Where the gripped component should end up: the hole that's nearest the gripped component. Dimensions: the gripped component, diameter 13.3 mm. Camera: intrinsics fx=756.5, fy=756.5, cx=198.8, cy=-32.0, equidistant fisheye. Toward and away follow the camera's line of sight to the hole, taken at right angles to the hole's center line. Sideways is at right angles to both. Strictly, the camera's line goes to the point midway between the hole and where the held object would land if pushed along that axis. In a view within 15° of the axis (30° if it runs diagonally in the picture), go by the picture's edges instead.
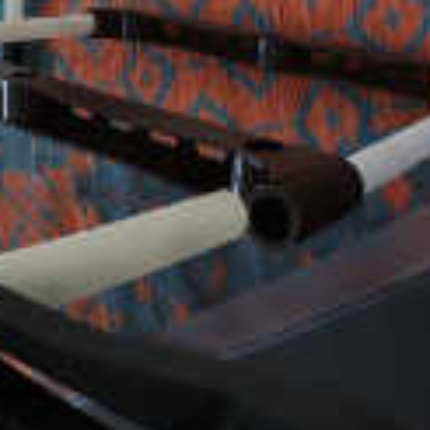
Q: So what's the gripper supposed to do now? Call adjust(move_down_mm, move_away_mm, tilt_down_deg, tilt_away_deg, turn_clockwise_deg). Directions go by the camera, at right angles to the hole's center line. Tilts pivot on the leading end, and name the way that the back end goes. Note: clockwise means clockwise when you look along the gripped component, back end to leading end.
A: adjust(6.1, -1.3, 2, 3, 0)
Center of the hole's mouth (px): (271, 219)
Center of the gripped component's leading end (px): (226, 214)
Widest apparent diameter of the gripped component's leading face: 51 px
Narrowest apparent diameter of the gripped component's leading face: 39 px
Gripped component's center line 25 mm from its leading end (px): (161, 237)
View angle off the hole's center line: 40 degrees
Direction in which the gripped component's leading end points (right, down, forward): [0.63, 0.03, 0.78]
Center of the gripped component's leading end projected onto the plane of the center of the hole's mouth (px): (258, 201)
